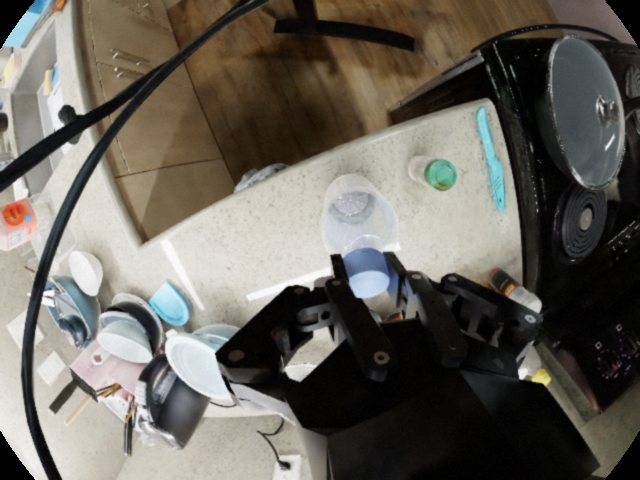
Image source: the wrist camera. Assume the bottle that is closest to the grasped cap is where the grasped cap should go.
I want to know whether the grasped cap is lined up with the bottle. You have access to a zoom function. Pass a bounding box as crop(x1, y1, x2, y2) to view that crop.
crop(320, 210, 420, 310)
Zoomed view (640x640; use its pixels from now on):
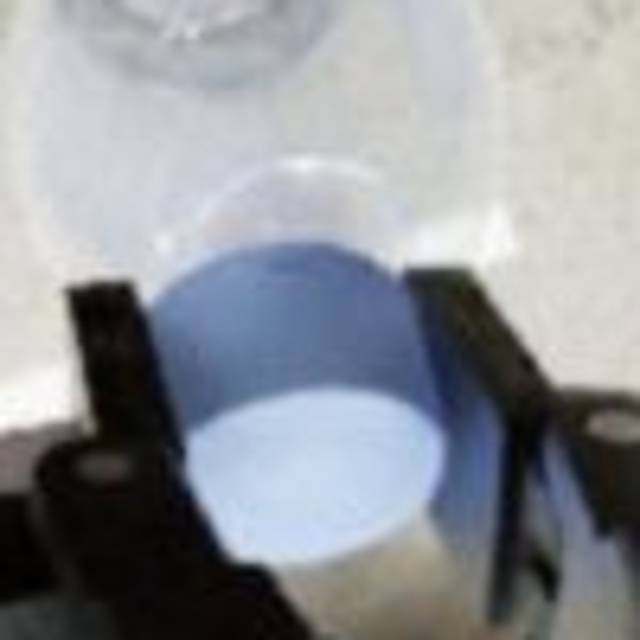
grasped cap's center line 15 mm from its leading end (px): (296, 457)
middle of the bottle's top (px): (313, 327)
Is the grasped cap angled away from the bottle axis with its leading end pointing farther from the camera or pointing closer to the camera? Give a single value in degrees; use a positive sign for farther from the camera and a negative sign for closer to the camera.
-24
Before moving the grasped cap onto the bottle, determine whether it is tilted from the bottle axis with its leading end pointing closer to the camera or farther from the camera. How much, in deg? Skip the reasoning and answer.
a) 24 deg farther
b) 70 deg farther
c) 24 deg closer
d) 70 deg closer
c
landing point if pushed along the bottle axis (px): (261, 284)
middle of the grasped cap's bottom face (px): (273, 341)
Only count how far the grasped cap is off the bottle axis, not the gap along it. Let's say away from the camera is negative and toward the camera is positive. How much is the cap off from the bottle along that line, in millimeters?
+7 mm
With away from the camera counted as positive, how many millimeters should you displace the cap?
7 mm
